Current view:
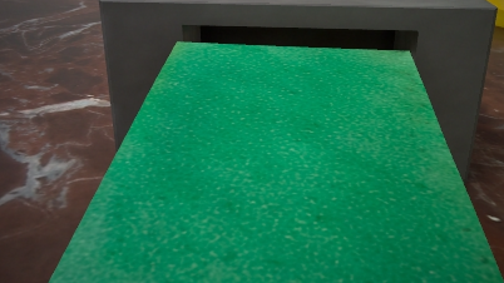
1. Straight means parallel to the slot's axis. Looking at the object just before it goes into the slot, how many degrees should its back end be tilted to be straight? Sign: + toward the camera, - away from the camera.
+6.0°
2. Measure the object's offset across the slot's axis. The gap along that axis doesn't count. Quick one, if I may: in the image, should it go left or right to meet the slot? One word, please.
right
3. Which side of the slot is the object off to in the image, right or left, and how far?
Left, 2 mm
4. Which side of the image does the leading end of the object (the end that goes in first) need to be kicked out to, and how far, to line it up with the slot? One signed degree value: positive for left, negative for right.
1.7°
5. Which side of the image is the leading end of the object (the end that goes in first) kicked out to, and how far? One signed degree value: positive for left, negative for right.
-1.7°
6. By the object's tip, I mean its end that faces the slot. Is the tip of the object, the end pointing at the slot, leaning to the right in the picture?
Yes
